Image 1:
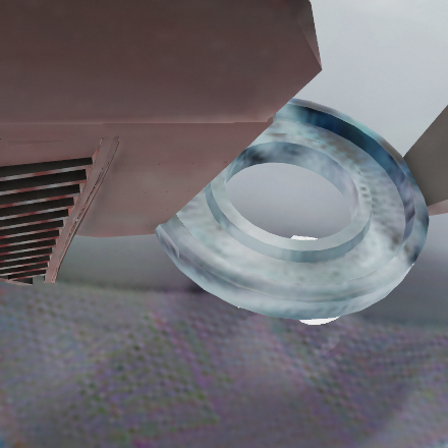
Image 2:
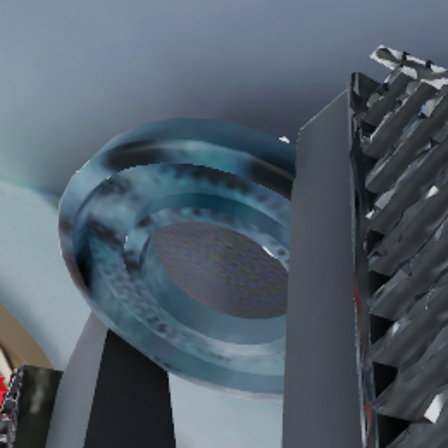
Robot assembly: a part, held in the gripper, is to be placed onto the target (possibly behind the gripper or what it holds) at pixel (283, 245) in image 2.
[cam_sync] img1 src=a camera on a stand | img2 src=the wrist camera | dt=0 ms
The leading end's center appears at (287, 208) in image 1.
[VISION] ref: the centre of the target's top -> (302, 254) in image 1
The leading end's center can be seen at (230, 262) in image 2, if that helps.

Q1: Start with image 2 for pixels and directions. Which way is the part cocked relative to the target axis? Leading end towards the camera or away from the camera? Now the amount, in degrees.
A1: 10 degrees away
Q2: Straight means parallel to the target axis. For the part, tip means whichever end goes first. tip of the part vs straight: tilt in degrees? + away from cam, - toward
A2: +10°
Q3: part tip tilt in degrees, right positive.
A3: -5
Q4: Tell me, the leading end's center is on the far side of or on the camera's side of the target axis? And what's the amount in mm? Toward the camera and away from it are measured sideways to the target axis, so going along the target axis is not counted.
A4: 0 mm
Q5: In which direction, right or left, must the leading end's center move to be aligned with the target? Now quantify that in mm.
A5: 5 mm right
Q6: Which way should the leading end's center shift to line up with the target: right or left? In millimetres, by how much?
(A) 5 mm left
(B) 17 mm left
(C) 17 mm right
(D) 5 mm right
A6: D
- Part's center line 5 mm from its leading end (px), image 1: (292, 188)
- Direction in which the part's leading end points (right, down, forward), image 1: [-0.23, 0.61, 0.76]
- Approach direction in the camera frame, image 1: [-0.04, 0.60, 0.80]
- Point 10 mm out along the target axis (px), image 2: (252, 297)
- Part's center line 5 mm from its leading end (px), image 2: (217, 287)
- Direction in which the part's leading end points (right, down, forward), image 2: [0.34, -0.66, 0.67]
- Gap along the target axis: 7 mm
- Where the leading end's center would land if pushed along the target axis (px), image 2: (253, 226)
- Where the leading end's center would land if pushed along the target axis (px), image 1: (287, 235)
